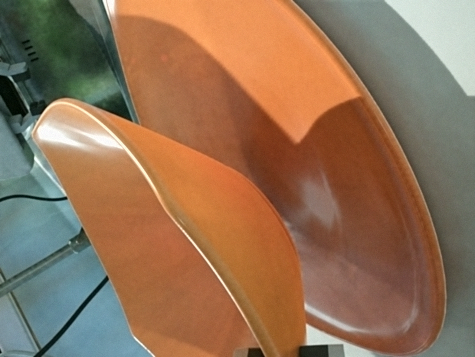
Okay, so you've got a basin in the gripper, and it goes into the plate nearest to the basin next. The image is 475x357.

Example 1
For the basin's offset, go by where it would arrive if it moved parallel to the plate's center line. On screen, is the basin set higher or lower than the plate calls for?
lower
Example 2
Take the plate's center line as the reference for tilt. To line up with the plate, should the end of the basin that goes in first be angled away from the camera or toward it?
toward
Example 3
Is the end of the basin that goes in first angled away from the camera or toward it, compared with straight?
away
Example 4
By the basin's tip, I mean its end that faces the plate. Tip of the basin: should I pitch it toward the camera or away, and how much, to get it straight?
Toward, 3.8°
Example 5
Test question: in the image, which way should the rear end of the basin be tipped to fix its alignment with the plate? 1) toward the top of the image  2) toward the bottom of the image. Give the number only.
2
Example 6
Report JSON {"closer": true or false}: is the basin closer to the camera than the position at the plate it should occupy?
{"closer": true}
